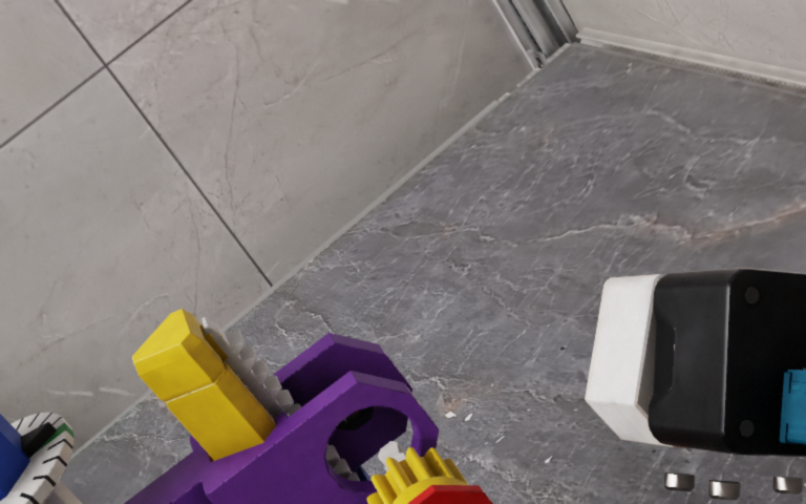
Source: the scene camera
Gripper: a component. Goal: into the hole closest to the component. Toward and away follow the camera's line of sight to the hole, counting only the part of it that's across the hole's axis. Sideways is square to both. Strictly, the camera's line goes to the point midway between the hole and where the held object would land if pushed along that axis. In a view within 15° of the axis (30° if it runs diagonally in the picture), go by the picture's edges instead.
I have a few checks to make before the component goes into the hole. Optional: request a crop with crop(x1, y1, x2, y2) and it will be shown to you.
crop(280, 314, 470, 504)
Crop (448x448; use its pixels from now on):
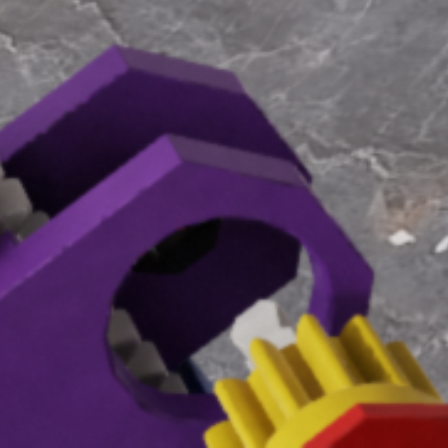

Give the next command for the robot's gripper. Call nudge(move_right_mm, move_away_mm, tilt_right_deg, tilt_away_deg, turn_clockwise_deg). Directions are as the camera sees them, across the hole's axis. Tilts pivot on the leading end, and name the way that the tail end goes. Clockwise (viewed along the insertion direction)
nudge(-4.3, 0.8, -1, -1, 1)

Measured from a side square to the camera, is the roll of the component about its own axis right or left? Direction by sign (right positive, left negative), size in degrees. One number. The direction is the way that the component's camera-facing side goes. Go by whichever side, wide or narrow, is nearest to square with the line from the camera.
-7.0
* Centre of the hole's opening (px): [165, 222]
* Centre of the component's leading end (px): [257, 320]
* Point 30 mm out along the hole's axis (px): [224, 331]
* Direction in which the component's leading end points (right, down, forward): [-0.30, -0.36, 0.88]
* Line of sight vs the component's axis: 34.0 degrees
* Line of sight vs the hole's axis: 30.8 degrees
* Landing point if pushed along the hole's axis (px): [191, 202]
